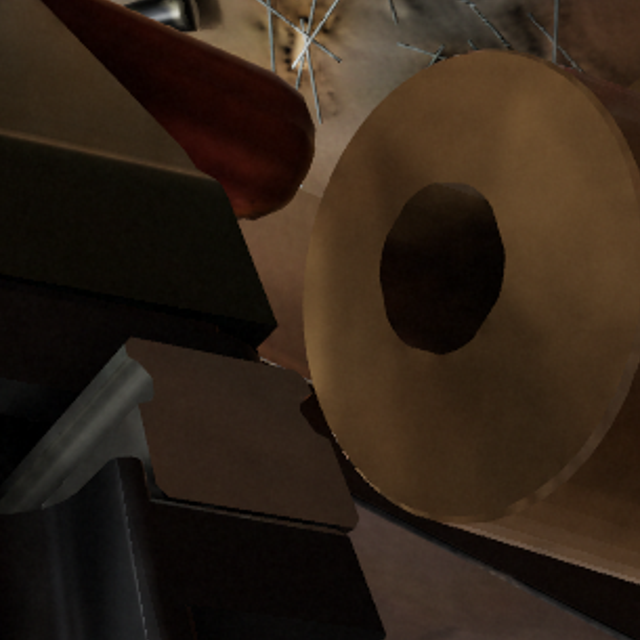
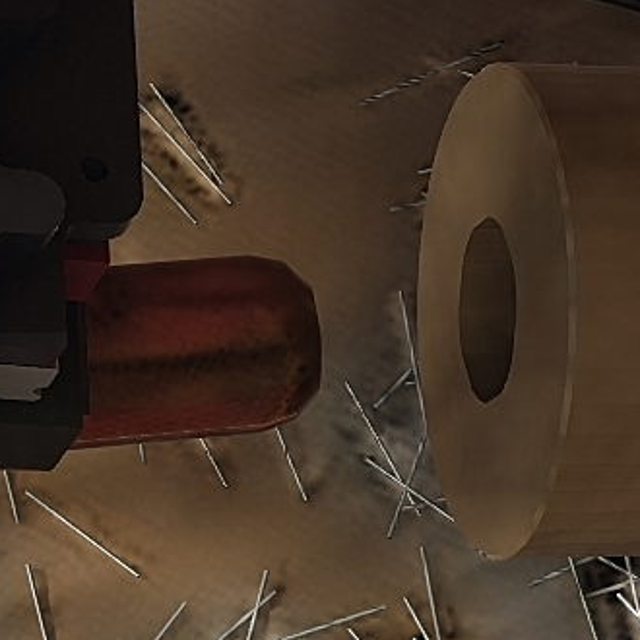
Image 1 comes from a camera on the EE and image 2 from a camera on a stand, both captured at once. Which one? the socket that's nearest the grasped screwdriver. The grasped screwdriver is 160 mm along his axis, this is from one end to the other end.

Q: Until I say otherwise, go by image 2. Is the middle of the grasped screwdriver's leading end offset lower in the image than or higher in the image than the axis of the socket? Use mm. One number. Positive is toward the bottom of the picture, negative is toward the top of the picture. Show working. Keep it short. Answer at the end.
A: Leading end at (322, 337), socket at (486, 310)
Gap along the axis ≈ 17.5 mm
Pushed straight in, it lands at (465, 337)
Its miss has a component of 27.9 px toward the bottom of the picture
Scale that way ≈ 8.53 px/mm
Offset = 27.9 / 8.53 = 3.3 mm
So: 3.3

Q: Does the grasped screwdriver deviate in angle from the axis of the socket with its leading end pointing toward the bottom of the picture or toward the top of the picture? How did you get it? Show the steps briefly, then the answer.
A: Leading end at (322, 337)
20 mm back along its center line: (150, 352)
If it were straight, that would be at (152, 337)
The difference has a component of 15.0 px toward the bottom of the picture
At about 8.71 px/mm, that's 15.0 / 8.71 = 1.7 mm
Its rear end leans asin(1.7 / 20) = 5° that way, so its leading end points toward the top of the picture
So: Up

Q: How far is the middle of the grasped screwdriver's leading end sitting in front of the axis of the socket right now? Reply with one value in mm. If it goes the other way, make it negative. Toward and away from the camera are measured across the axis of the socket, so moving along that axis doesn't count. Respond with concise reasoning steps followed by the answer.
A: Image 2: leading end at (322, 337), socket at (486, 310)
Image 1: leading end at (296, 168), socket at (437, 265)
Let g be the gap along the axis, d the offset away from image 2's camera, and s the offset downward in image 2
s ≈ 3.3 mm
In image 2 it looks 19.2 mm out along the axis: 0.95 g + 0.31 d = 19.2
In image 1 it looks -6.2 mm across the axis (down is positive): -0.92 d + 0.4 s = -6.2
Solving: g = 17.5 mm, d = 8.2 mm
So: -8.2

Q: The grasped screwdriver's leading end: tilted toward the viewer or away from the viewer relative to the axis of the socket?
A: Toward
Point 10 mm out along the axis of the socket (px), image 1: (365, 241)
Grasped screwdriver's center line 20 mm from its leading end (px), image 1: (154, 105)
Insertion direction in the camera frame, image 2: [0.95, 0.02, 0.31]
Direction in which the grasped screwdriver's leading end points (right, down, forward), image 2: [0.98, -0.08, 0.16]
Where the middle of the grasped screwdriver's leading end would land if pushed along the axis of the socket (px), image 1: (416, 208)

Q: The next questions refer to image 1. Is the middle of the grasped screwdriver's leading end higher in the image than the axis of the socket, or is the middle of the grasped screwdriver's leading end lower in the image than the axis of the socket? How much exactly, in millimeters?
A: Higher, 6.0 mm

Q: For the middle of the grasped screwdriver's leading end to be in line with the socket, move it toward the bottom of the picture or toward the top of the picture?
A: Down
